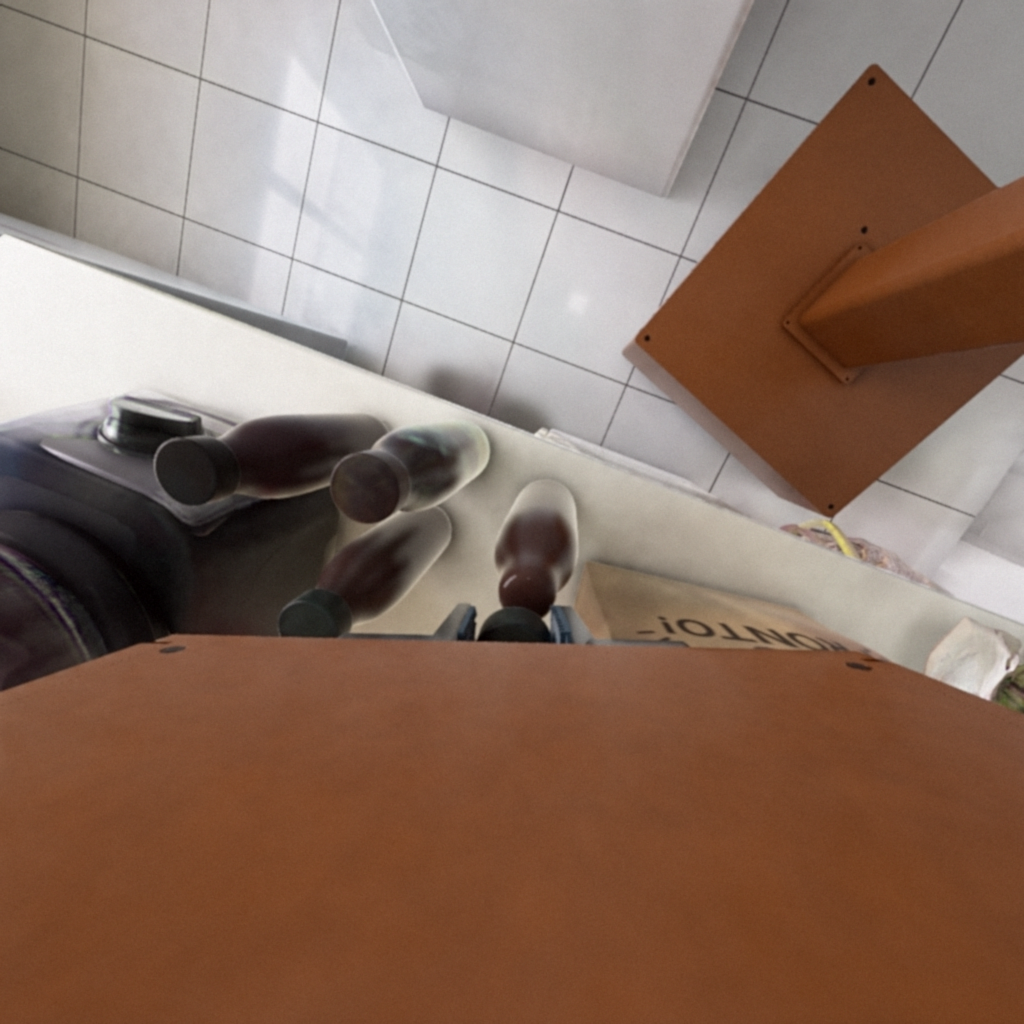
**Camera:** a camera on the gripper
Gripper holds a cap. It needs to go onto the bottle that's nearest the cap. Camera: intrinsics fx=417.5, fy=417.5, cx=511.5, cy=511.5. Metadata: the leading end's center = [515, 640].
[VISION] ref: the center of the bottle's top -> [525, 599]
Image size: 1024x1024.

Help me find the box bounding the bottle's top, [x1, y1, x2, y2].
[502, 577, 549, 621]
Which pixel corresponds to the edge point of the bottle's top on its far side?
[521, 620]
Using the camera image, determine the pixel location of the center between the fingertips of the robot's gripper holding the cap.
[513, 632]
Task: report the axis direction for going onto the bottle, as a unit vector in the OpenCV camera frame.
[0.12, -0.24, 0.96]
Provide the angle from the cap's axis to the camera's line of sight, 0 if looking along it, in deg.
31
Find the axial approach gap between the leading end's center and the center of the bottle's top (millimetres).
10.0
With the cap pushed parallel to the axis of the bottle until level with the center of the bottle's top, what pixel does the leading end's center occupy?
[517, 628]
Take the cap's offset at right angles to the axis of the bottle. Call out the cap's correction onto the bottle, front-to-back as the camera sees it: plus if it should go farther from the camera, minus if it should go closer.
-14.6 mm
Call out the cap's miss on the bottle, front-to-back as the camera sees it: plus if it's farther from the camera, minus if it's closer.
+14.6 mm
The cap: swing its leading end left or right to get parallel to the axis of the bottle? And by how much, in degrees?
1° right
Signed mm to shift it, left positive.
-0.8 mm
